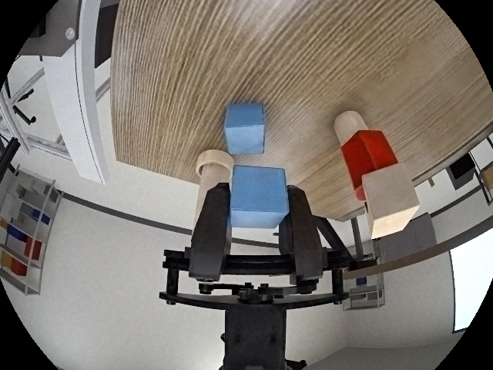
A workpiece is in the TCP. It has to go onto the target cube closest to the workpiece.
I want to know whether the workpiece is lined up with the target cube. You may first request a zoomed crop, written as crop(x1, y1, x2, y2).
crop(150, 90, 310, 250)
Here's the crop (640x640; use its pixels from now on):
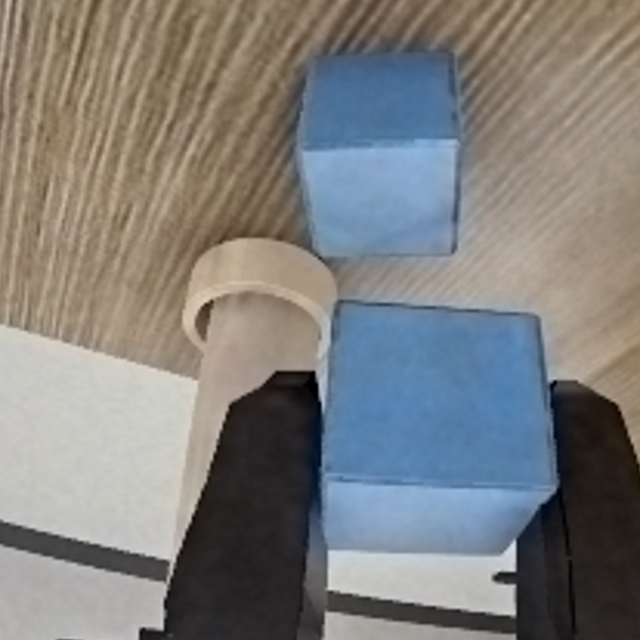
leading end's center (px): (424, 360)
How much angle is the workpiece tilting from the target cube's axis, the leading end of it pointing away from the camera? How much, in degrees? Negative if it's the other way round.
-1
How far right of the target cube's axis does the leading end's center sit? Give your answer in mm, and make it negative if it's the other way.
7
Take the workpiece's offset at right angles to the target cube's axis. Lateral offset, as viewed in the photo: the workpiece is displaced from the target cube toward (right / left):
Right
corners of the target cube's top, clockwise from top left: (292, 145), (464, 140), (459, 258), (314, 261)
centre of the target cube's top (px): (382, 205)
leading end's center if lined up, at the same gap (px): (377, 361)
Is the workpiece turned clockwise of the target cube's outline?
Yes.
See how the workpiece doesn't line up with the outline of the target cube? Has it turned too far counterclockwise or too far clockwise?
clockwise
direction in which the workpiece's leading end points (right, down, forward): [0.02, -0.86, 0.51]
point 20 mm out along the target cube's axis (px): (379, 290)
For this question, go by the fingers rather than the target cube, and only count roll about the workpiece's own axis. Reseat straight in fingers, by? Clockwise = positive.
-7°
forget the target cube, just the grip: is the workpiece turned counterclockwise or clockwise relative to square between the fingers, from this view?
clockwise
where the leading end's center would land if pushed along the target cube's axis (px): (422, 203)
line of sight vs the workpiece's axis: 58 deg
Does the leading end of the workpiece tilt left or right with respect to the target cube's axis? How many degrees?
0 deg
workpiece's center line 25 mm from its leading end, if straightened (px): (424, 512)
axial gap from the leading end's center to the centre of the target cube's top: 34 mm
